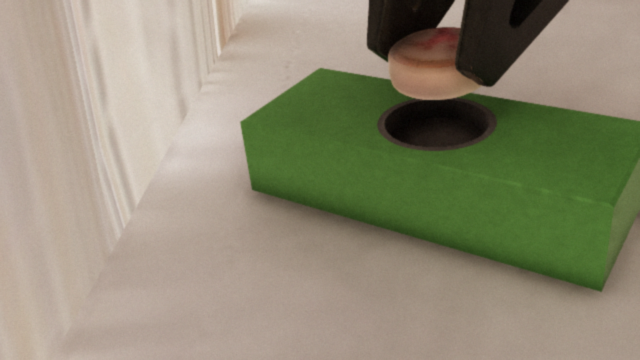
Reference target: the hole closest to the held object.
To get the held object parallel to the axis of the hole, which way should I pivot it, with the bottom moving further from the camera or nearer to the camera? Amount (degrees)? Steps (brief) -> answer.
Bottom at (440, 79)
10 mm back along its center line: (437, 44)
If it were straight, that would be at (439, 44)
The difference has a component of 0.6 px nearer to the camera
At about 1.41 px/mm, that's 0.6 / 1.41 = 0.4 mm
Its top leans asin(0.4 / 10) = 2° that way, so its bottom points further from the camera
Answer: Nearer, 2 degrees
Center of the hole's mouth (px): (436, 121)
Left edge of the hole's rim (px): (384, 122)
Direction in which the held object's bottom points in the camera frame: [0.15, 0.82, 0.55]
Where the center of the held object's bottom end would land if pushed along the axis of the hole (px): (440, 119)
